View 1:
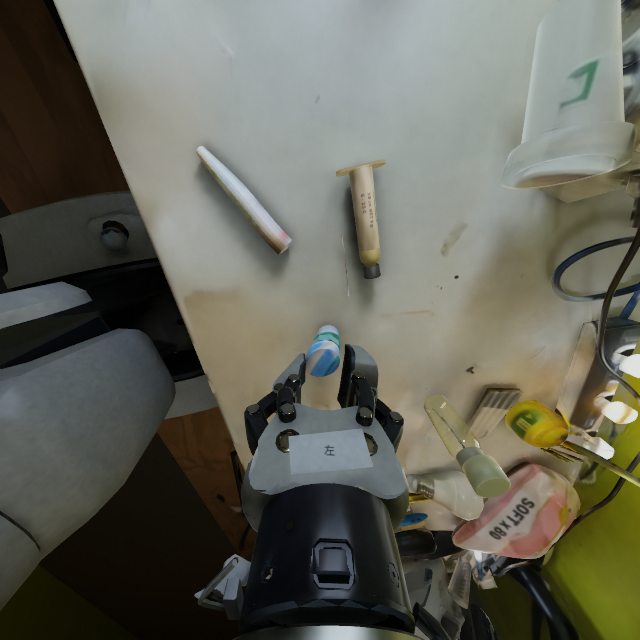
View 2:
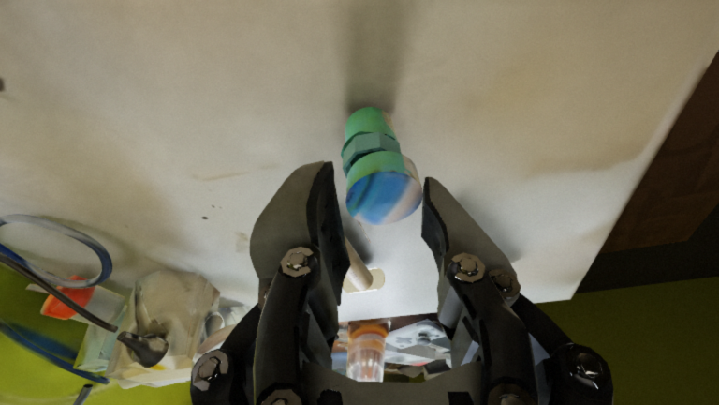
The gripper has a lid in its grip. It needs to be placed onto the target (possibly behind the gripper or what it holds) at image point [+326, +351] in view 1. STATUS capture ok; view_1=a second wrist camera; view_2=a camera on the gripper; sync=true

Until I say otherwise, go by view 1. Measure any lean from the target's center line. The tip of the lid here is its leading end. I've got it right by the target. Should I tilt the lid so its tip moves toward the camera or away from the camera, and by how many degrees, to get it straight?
Tip away from the camera, 5°
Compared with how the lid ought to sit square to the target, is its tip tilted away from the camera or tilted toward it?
Toward it
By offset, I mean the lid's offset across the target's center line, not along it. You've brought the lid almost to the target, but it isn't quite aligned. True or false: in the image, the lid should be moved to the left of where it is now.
False
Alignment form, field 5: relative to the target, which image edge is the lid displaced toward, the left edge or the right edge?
Left edge
